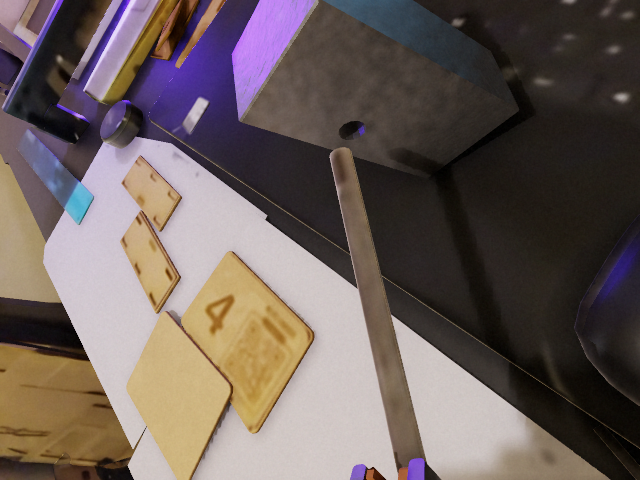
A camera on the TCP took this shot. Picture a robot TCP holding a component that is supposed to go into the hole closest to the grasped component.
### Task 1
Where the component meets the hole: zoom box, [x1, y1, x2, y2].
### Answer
[240, 90, 430, 280]
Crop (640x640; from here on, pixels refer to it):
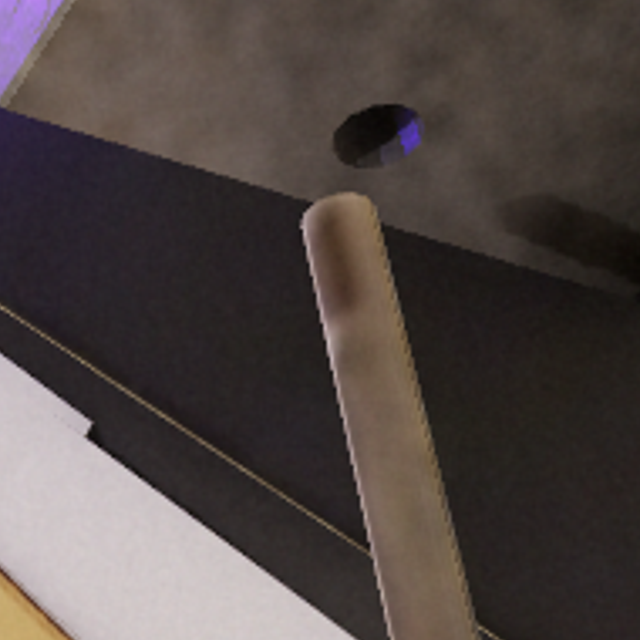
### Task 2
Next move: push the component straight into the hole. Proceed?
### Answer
No. Move the component 6.2 mm to the right and 5.1 mm further from the camera. Then slide it straight in.
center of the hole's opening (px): x=377, y=137
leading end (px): x=338, y=216
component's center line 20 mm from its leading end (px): x=375, y=379
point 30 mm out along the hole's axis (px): x=435, y=362
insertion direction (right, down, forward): [-0.17, -0.89, 0.42]
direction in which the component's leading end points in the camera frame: [-0.17, -0.90, 0.41]
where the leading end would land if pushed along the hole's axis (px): x=316, y=122
